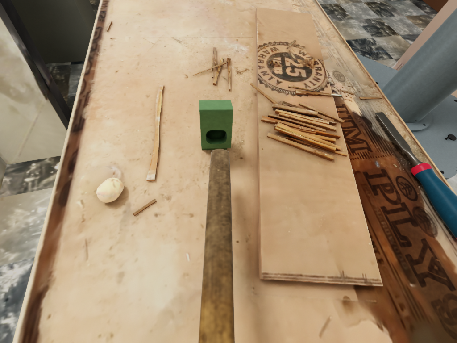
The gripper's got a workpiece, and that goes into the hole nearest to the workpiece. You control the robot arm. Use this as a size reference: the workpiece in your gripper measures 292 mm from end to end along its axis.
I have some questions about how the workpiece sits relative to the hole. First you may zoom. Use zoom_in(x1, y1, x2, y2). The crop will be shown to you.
zoom_in(160, 100, 280, 220)
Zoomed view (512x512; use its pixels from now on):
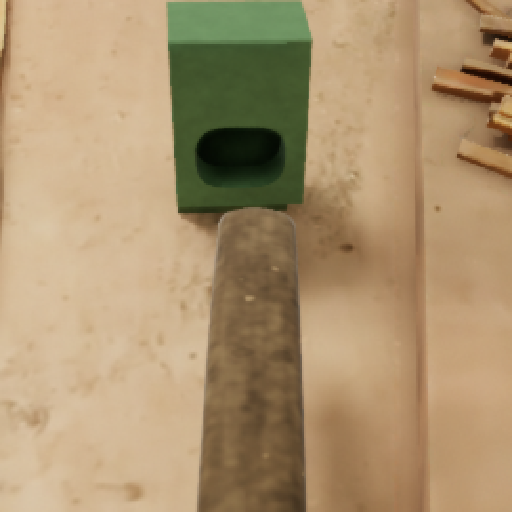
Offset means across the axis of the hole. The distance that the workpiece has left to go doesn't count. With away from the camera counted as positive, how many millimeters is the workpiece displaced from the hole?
3.8 mm
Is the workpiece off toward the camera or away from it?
away
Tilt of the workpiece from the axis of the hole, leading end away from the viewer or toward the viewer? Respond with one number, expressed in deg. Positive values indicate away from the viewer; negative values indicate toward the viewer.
-1
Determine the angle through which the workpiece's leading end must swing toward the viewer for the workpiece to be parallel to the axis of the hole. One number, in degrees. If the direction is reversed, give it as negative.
-1
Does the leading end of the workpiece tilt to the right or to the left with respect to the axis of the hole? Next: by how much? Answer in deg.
6° right
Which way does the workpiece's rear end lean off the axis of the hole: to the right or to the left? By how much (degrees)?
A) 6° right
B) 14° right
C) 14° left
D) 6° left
D
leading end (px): (256, 226)
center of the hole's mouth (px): (240, 158)
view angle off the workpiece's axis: 39°
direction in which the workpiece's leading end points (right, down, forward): [-0.02, -0.69, 0.72]
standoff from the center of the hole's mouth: 34.1 mm
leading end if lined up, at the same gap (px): (248, 217)
